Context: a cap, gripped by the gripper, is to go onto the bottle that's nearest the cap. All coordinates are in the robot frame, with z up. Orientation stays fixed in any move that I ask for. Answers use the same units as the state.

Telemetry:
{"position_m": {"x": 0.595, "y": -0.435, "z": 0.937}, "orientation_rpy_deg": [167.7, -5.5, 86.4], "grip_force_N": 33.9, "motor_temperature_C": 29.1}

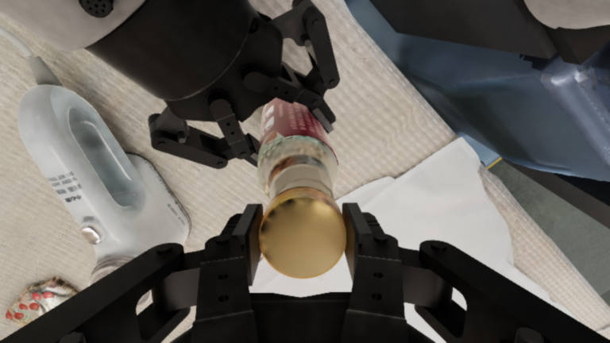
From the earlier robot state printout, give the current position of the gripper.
{"x": 0.595, "y": -0.435, "z": 0.937}
